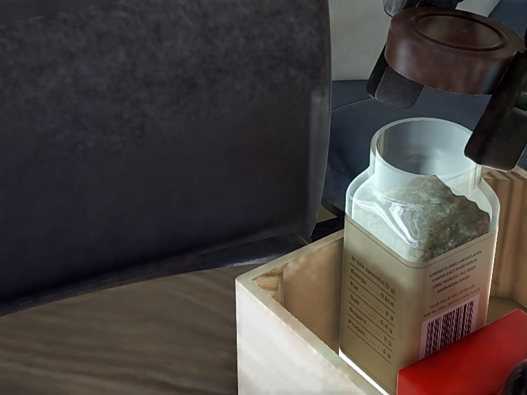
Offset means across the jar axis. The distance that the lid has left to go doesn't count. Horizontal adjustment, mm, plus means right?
-5 mm

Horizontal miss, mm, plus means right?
5 mm

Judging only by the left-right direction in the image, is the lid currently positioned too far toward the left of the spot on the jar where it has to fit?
No

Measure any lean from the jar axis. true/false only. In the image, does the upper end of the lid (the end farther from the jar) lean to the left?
false

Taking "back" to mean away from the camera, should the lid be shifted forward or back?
forward

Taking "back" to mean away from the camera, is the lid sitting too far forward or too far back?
too far back

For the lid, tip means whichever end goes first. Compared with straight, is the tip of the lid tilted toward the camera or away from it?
The tip is tilted 8° toward the camera.
